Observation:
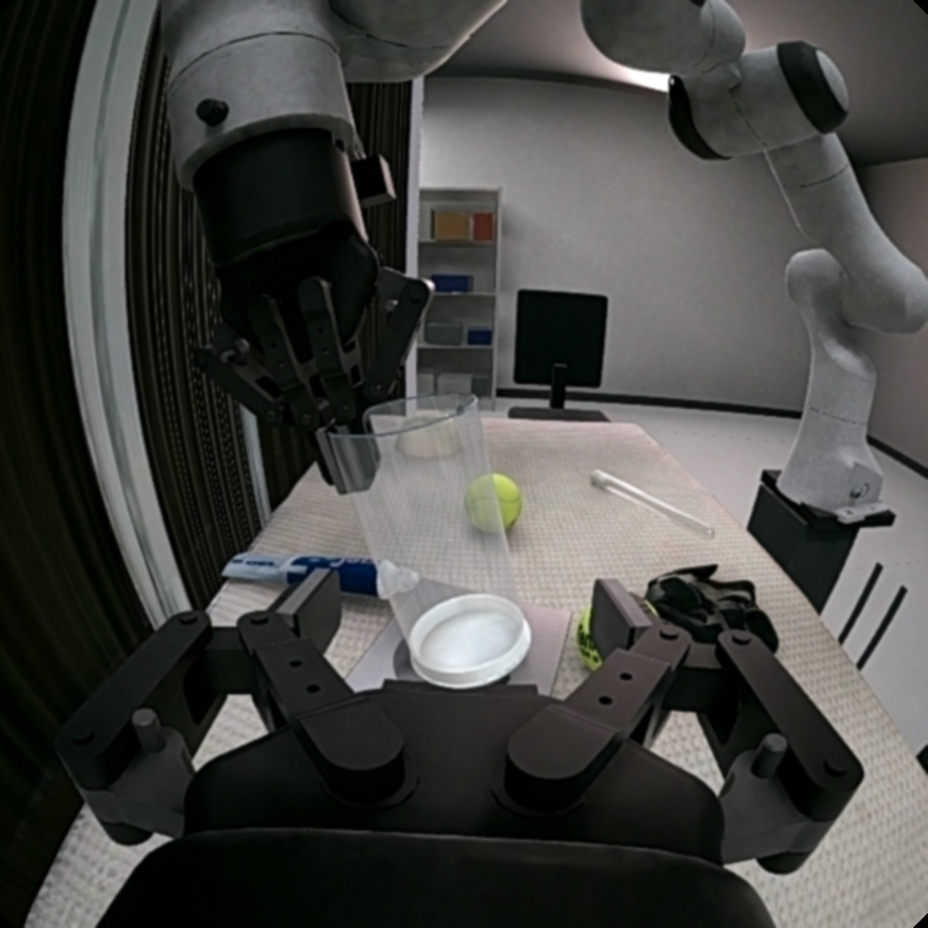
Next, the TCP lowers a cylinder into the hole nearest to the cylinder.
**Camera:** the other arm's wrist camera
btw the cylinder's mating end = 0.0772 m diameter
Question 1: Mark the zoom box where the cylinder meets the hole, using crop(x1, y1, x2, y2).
crop(250, 280, 740, 770)
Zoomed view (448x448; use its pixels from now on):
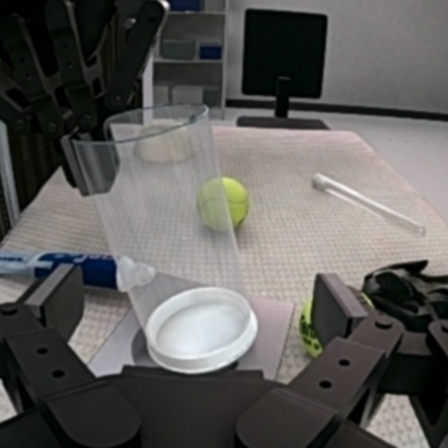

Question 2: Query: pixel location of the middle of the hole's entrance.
[186, 347]

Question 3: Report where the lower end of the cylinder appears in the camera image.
[201, 333]

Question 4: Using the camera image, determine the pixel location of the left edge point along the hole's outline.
[131, 344]

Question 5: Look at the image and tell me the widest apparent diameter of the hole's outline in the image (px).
110

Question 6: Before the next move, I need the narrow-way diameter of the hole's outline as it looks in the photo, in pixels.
79

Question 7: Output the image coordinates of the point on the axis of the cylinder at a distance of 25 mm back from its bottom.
[193, 307]

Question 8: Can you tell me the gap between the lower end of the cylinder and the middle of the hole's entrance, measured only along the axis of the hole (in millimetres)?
16.0

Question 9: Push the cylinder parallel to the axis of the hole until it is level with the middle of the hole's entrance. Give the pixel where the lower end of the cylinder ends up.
[201, 348]

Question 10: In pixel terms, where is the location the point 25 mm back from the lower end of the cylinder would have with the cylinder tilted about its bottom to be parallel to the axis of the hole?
[203, 307]

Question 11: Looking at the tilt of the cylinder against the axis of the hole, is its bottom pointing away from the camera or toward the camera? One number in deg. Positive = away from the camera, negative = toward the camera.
-2.9

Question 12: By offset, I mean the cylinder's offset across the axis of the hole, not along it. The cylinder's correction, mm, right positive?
-10.5 mm

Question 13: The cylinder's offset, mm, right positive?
10.5 mm

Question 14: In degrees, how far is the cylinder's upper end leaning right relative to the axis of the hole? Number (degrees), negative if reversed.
-13.9

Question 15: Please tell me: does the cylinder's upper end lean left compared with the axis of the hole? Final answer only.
Yes
